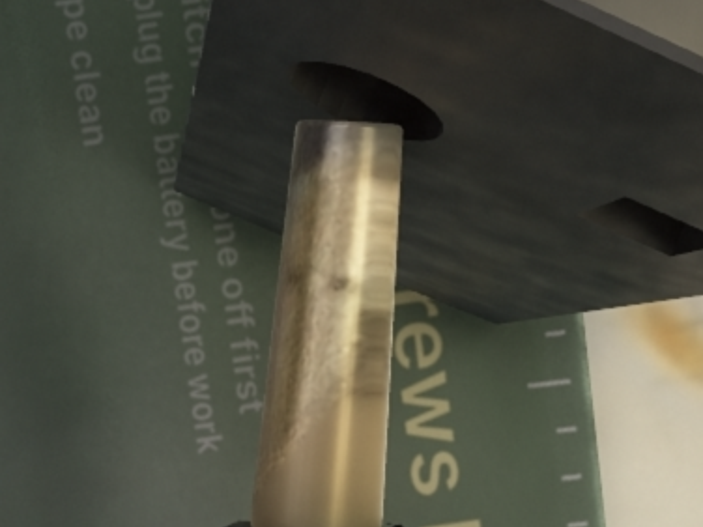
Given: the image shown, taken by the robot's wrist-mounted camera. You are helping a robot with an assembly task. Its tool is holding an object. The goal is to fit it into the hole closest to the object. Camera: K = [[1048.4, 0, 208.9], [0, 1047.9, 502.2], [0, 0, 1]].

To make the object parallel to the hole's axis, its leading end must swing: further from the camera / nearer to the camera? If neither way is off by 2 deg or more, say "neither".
further
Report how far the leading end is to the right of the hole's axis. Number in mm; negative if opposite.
-1
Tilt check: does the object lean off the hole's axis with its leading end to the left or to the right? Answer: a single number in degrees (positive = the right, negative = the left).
-18
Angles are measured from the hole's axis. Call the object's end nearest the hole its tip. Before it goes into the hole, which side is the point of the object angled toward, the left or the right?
It's angled toward the left.
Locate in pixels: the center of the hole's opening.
(364, 103)
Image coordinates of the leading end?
(349, 122)
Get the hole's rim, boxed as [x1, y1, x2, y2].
[287, 61, 443, 140]
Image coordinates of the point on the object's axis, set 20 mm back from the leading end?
(329, 355)
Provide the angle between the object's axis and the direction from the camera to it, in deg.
88
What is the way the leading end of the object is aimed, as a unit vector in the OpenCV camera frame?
[0.05, -0.95, -0.32]
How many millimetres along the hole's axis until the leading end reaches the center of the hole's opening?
2 mm
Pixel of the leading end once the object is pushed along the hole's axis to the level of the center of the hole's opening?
(358, 100)
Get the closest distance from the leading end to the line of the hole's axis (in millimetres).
1
